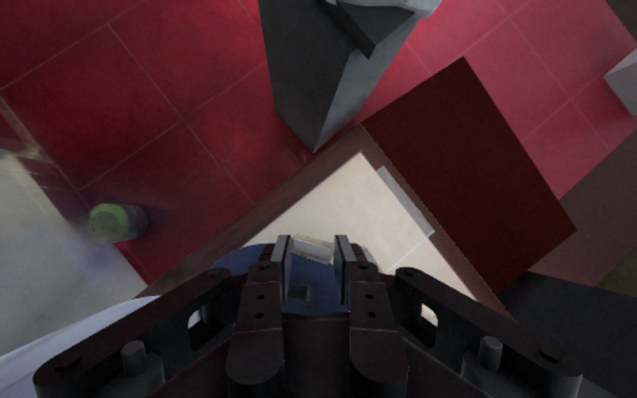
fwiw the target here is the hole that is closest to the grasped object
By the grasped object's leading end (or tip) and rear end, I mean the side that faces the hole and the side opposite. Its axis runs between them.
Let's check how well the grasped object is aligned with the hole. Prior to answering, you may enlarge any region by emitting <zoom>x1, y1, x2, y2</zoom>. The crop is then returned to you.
<zoom>210, 180, 360, 330</zoom>
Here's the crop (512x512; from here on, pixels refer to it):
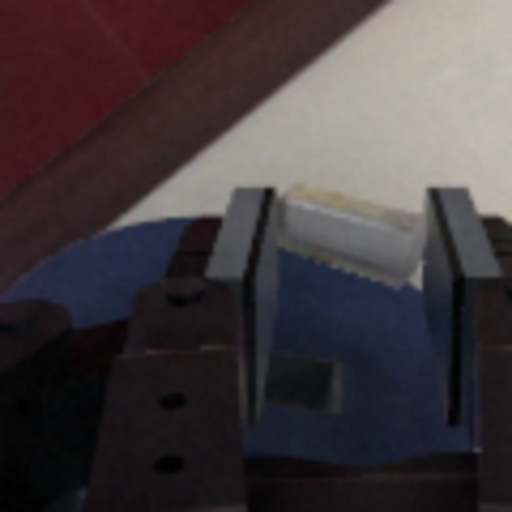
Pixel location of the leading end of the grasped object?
[344, 263]
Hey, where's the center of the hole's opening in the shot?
[241, 372]
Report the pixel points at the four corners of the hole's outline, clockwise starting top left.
[155, 335], [333, 363], [331, 411], [141, 382]
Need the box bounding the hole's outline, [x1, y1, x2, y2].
[141, 335, 333, 411]
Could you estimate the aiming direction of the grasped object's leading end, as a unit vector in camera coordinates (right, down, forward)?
[-0.04, 0.93, 0.35]
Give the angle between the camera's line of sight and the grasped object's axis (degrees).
57°
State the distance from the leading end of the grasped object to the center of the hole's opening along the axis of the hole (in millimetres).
17 mm
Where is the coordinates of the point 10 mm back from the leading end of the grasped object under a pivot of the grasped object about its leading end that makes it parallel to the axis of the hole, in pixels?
[356, 215]
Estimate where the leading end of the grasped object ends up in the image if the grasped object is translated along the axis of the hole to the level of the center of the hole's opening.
[326, 339]
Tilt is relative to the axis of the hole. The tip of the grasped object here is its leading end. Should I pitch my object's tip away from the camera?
Yes.
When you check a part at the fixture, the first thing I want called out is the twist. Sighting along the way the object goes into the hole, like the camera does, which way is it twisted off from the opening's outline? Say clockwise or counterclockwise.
clockwise
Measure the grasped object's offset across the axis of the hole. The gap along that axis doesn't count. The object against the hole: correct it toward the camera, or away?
toward the camera
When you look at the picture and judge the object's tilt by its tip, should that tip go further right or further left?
The tip should go further left.
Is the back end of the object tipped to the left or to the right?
left
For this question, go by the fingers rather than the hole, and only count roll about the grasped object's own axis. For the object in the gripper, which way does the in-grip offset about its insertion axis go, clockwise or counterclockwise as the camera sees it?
clockwise
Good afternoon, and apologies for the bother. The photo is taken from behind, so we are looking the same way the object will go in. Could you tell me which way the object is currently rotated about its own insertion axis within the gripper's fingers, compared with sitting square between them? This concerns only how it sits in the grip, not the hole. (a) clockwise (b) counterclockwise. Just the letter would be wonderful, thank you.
a
